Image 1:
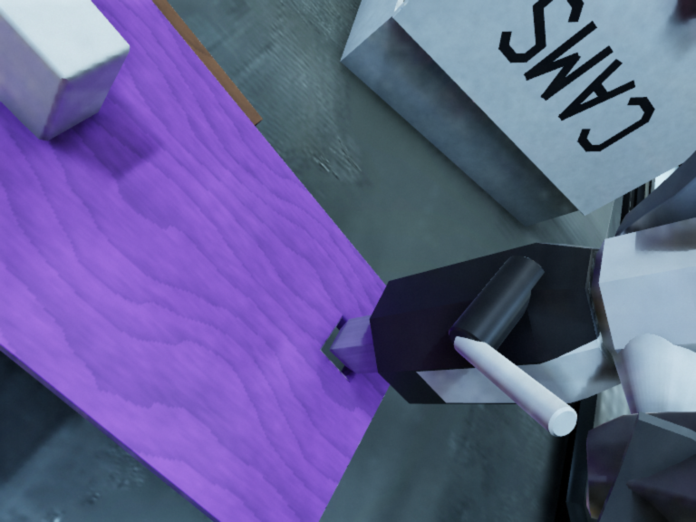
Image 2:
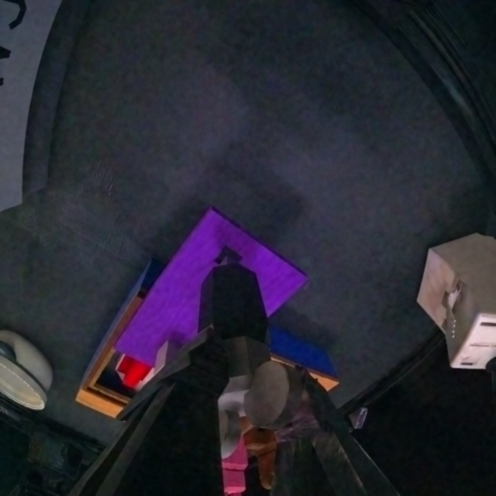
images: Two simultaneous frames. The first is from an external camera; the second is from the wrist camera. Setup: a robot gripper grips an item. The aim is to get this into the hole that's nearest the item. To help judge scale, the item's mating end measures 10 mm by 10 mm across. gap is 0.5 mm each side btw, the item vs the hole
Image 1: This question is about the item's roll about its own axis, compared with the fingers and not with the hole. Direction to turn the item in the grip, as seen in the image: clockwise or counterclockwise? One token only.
clockwise
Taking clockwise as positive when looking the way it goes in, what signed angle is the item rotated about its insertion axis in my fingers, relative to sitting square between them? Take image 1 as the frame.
-5°
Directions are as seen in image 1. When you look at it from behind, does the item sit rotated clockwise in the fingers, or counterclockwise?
counterclockwise
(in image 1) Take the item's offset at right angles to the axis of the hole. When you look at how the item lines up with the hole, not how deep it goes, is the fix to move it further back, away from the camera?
Yes
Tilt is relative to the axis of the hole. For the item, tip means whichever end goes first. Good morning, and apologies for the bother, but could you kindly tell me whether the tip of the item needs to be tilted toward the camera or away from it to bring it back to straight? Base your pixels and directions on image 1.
Away
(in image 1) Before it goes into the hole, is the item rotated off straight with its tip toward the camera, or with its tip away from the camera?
It's rotated with its tip toward the camera.
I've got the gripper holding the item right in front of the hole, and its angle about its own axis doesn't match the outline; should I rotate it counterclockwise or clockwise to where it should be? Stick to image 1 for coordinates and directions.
Rotate it 4° clockwise.
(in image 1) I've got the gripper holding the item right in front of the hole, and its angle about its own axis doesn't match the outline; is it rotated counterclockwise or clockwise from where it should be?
It's rotated 4° counterclockwise from where it should be.
